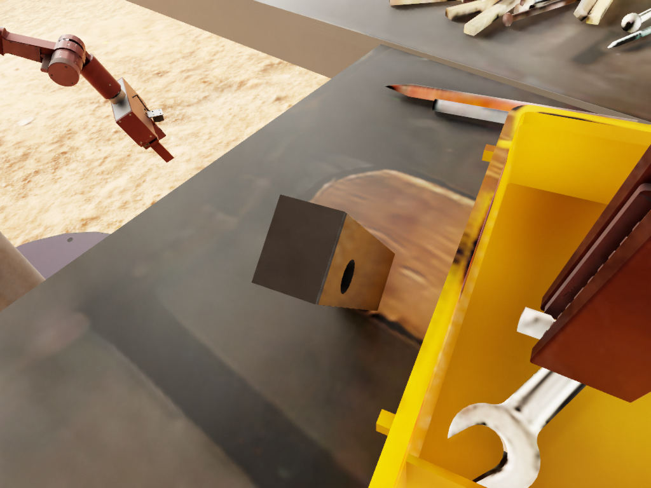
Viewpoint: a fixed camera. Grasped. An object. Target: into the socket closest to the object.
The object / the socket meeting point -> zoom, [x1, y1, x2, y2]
[220, 90, 580, 450]
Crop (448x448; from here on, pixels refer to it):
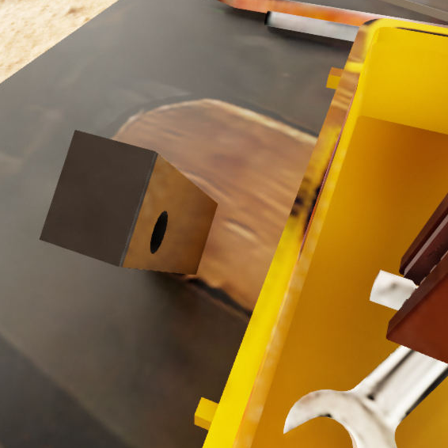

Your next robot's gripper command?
Tilt the object's rear end 2.8 deg towards the camera, pivoting on its leading end. Move the object 2.8 mm down in the image and 4.0 mm away from the camera. Then slide it straight in.
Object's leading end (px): (373, 284)
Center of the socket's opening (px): (159, 232)
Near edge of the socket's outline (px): (153, 230)
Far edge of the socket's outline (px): (164, 233)
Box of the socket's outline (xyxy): [150, 210, 167, 253]
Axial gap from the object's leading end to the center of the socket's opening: 45.0 mm
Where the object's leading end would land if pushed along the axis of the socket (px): (158, 218)
